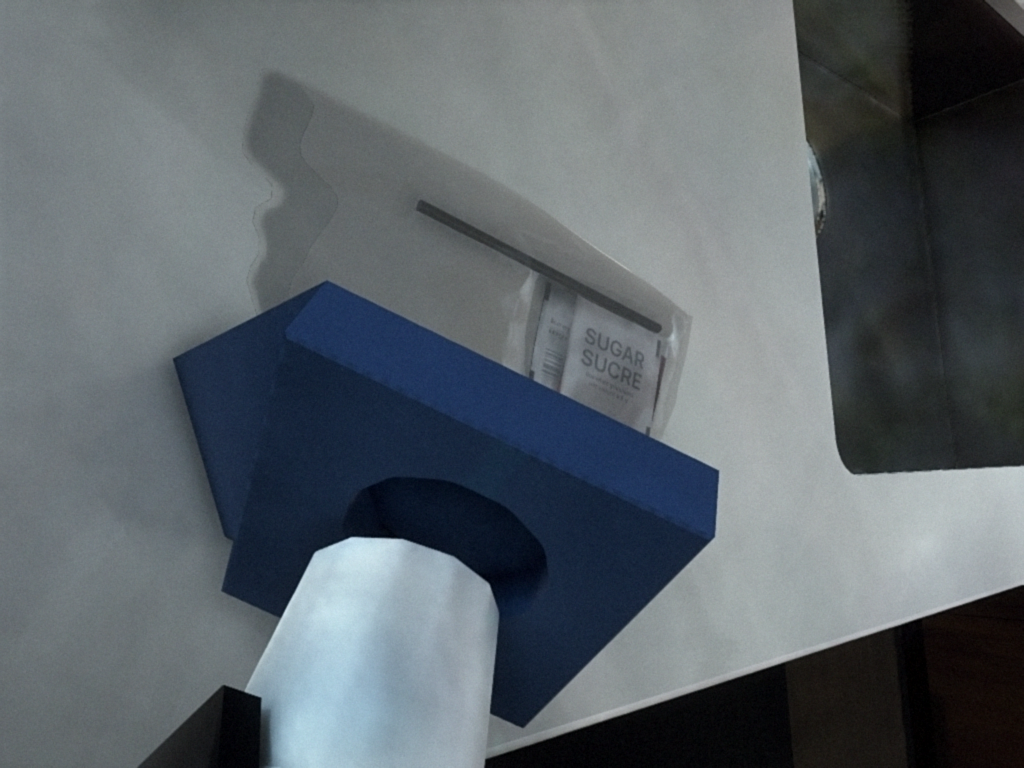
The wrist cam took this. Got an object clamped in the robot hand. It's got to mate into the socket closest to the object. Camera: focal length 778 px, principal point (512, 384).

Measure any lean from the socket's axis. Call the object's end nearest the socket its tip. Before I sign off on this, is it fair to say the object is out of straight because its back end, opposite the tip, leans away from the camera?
Yes
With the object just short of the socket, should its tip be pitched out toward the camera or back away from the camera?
Back away from the camera
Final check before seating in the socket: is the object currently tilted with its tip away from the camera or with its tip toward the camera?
It is tilted with its tip 4° toward the camera.
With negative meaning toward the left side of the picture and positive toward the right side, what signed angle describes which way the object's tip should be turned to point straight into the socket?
+7°
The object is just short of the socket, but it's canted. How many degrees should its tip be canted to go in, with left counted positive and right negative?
-7°
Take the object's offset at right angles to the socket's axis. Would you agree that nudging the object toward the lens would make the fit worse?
No
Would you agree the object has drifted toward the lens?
No
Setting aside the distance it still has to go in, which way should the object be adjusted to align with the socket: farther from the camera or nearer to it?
Nearer
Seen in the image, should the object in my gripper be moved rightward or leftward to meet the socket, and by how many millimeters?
Rightward, 4.4 mm
